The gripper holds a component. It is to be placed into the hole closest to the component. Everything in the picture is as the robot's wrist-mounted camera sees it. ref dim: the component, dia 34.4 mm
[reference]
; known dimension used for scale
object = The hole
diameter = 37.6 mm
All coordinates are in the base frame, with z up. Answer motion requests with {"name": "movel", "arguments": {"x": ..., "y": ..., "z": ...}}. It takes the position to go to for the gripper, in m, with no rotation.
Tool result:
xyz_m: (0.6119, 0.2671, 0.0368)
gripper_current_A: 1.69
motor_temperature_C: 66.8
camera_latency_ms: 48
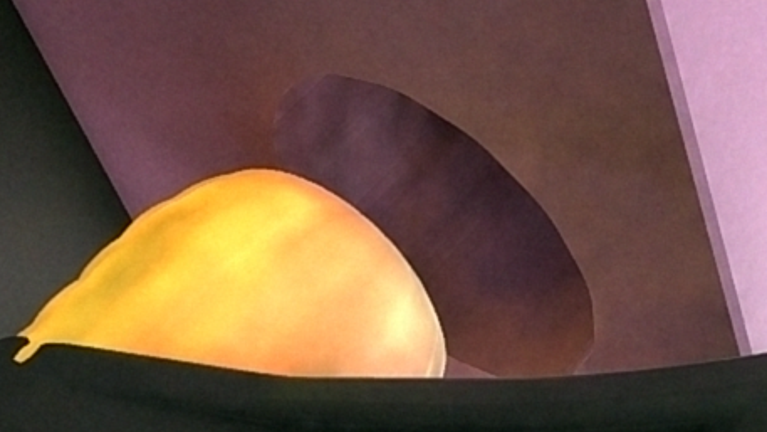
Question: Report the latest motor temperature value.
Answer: 66.8 C
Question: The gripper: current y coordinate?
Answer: 0.2671
